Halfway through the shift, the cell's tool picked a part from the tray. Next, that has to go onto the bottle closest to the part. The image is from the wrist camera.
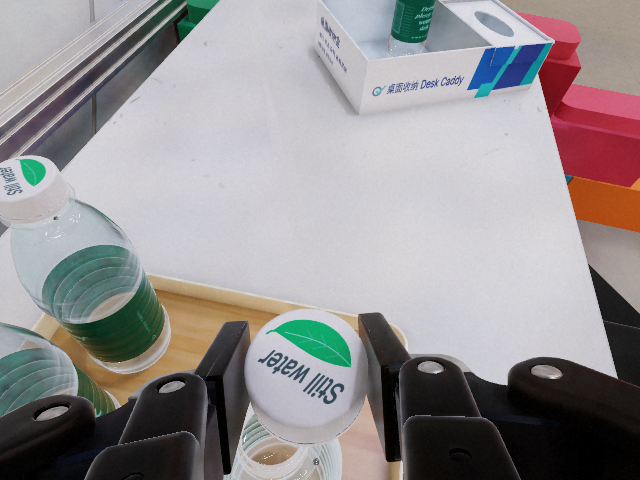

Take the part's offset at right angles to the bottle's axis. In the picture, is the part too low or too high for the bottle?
It's too high in the picture.
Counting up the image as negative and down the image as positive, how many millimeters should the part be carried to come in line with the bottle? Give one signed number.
+5.8 mm
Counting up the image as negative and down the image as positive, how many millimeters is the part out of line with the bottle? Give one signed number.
-5.8 mm
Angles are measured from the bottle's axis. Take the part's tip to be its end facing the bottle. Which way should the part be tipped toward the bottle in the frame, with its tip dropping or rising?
rising
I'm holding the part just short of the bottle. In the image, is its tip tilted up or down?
Down
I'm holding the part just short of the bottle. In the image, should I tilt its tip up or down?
Up
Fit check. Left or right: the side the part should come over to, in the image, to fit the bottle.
Left
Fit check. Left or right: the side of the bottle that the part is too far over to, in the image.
Right
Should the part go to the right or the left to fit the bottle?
It should go to the left.
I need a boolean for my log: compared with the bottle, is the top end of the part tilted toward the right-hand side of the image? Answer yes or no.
no
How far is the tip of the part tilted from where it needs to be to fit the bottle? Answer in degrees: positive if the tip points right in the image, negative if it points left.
+4°
